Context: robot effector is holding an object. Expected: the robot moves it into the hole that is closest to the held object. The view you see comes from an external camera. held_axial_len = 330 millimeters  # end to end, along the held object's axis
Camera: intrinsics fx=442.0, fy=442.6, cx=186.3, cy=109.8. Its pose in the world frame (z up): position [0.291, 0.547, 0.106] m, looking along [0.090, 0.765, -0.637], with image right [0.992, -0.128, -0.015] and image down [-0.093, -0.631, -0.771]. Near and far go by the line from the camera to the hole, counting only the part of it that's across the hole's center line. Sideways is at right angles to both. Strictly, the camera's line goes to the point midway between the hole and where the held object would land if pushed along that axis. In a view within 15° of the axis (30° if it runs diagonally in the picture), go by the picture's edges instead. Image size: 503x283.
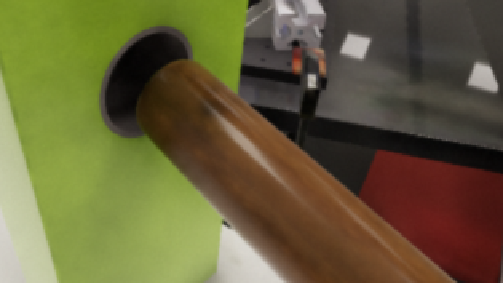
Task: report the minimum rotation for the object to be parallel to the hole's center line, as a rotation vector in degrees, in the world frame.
[-5, -3, 5]
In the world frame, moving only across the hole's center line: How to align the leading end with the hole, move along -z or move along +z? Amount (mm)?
0.8 mm +z
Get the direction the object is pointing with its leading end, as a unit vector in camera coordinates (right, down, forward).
[-0.60, -0.58, 0.56]
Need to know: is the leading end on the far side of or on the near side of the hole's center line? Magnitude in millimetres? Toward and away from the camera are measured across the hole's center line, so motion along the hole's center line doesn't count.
1.5 mm to the far side
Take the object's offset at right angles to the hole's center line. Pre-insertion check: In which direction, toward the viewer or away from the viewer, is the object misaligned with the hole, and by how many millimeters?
Away from the viewer, 1.5 mm
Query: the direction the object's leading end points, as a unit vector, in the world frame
[-0.49, 0.87, 0.10]
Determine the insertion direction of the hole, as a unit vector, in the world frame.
[-0.57, 0.82, 0.00]
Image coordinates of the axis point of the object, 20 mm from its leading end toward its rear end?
(238, 162)
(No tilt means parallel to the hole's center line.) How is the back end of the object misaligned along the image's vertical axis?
Tilted down
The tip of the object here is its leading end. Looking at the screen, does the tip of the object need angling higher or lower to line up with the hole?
Lower
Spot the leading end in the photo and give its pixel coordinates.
(166, 92)
